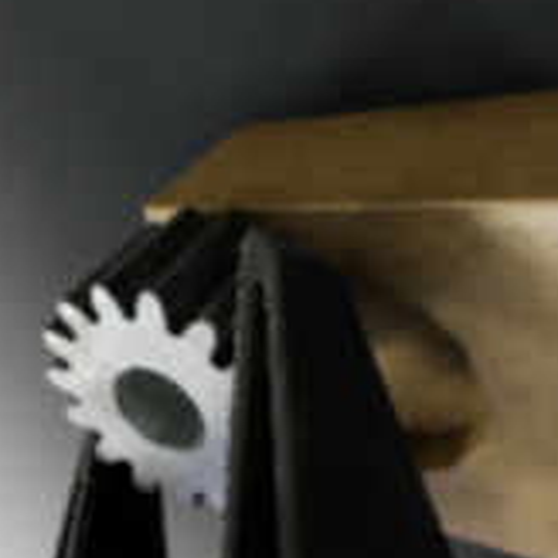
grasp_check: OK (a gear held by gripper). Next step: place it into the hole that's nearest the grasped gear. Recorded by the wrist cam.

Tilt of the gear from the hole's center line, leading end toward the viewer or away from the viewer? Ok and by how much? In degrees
7° away
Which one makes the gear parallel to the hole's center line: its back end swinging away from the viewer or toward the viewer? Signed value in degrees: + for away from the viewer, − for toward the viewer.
7
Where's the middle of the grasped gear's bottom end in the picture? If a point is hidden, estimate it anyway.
(234, 315)
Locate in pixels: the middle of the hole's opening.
(347, 374)
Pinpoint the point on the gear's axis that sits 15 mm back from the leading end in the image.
(191, 368)
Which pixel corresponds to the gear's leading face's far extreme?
(193, 382)
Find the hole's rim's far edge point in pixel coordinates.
(296, 429)
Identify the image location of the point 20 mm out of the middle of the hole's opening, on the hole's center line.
(292, 462)
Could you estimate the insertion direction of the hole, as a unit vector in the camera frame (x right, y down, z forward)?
[0.57, -0.53, 0.62]
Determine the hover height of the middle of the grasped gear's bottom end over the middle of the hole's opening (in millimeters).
4.4
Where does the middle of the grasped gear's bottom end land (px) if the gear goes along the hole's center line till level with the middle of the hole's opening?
(247, 300)
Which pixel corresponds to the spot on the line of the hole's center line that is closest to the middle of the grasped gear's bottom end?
(336, 392)
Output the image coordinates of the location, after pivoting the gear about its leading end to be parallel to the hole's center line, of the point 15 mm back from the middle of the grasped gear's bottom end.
(185, 372)
